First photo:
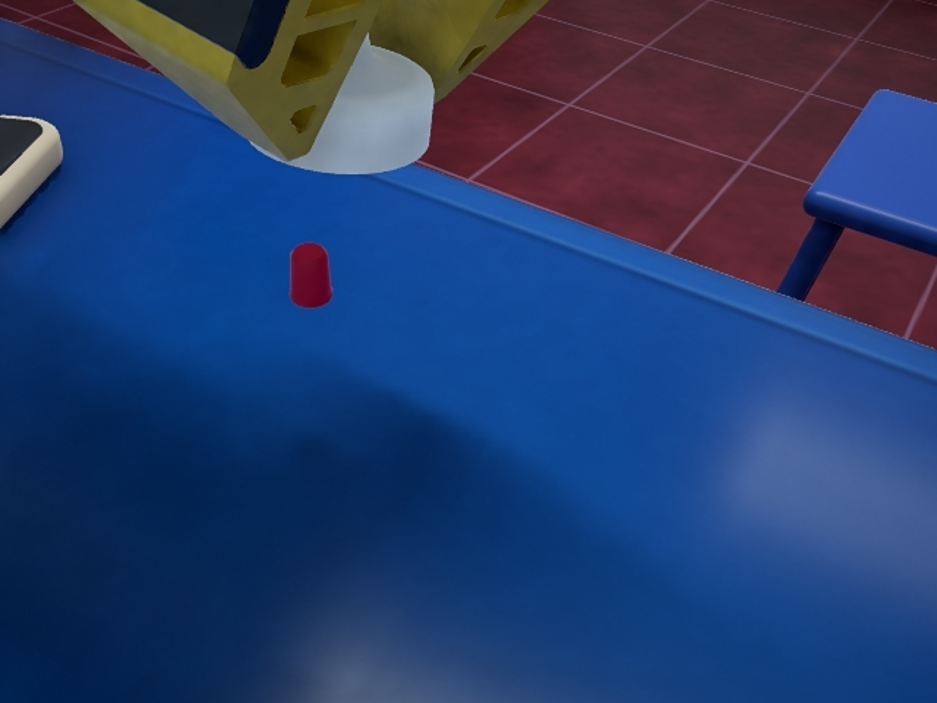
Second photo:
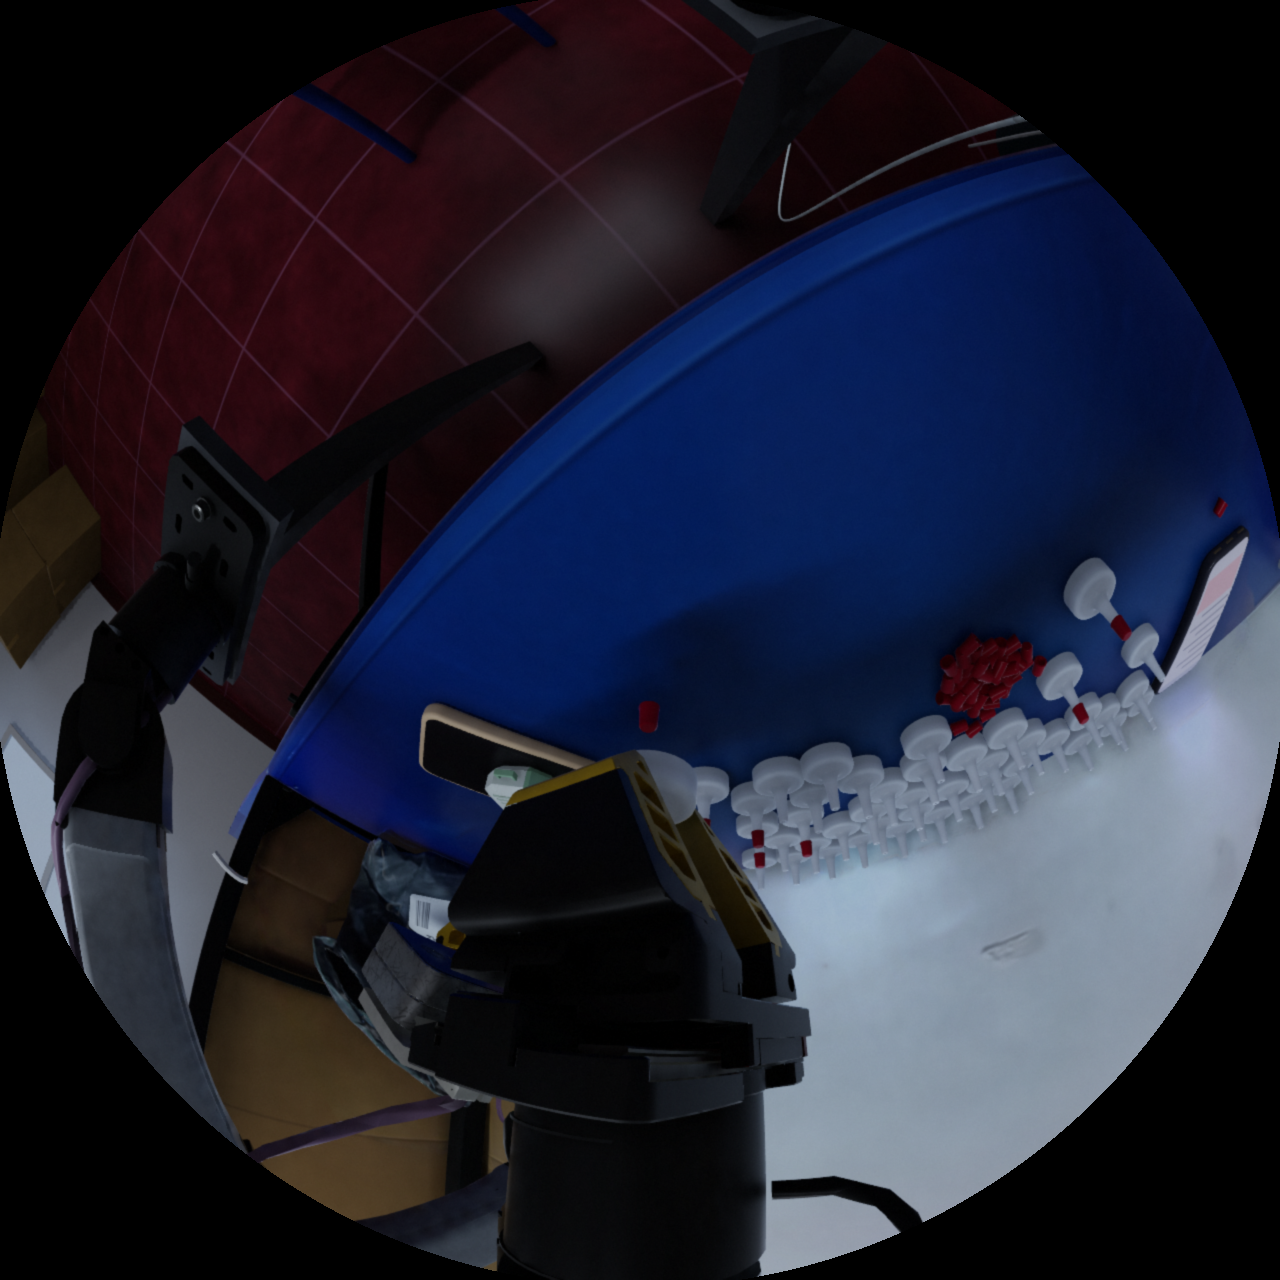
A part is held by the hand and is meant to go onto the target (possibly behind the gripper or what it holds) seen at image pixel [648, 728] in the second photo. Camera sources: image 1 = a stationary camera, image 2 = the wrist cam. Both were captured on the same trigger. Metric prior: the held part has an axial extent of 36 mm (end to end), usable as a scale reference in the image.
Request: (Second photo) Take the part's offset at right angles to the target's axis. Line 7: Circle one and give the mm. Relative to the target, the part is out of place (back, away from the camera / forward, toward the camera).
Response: Forward, toward the camera, 6 mm
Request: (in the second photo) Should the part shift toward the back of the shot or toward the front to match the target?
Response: Toward the back
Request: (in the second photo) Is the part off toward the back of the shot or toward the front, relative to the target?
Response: Toward the front
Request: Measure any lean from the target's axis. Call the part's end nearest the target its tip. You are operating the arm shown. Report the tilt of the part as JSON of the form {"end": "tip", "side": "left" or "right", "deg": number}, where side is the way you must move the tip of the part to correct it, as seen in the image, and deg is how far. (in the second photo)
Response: {"end": "tip", "side": "left", "deg": 3}
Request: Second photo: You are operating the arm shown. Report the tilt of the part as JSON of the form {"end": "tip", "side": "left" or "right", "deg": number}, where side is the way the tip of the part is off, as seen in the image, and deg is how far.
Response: {"end": "tip", "side": "right", "deg": 3}
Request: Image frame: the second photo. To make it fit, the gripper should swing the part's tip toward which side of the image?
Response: Left
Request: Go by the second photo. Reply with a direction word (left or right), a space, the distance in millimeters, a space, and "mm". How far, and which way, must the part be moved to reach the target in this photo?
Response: left 2 mm
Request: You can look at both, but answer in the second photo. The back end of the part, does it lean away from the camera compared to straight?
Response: No
